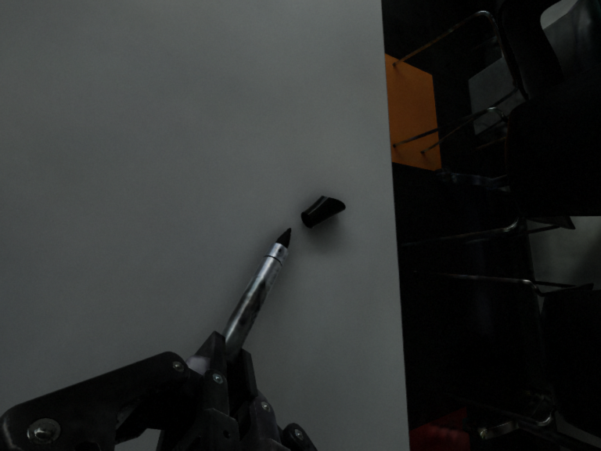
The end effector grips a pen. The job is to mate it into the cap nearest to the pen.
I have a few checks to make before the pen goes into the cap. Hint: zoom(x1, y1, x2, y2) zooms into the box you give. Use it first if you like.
zoom(220, 190, 320, 290)
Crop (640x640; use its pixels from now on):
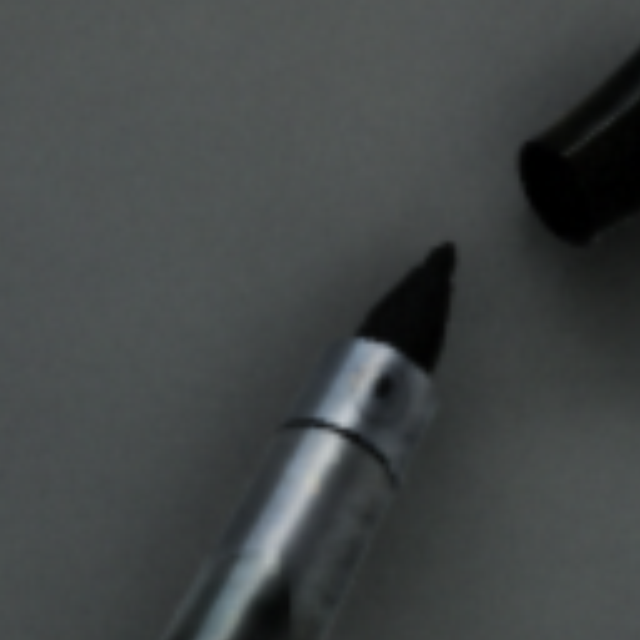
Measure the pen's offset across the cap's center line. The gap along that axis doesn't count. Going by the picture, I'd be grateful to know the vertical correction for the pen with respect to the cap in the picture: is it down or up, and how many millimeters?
Down, 1.5 mm
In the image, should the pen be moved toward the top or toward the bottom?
Bottom
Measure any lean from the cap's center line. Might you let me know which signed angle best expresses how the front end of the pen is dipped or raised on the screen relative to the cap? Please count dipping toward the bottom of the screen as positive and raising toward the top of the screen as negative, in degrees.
-24°
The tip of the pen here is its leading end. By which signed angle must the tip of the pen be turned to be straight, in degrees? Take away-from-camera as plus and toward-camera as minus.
-17°
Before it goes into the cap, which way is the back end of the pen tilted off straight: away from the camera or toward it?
The back end is tilted 17° toward the camera.
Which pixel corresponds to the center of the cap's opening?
[556, 193]
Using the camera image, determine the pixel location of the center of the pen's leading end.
[450, 244]
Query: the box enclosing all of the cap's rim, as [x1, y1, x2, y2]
[522, 146, 590, 239]
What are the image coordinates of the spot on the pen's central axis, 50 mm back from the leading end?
[284, 562]
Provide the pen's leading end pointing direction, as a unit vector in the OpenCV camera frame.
[0.34, -0.69, 0.64]
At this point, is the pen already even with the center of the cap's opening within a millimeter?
no
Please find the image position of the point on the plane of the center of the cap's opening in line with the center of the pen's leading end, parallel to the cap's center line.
[547, 185]
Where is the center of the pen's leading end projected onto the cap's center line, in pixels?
[459, 252]
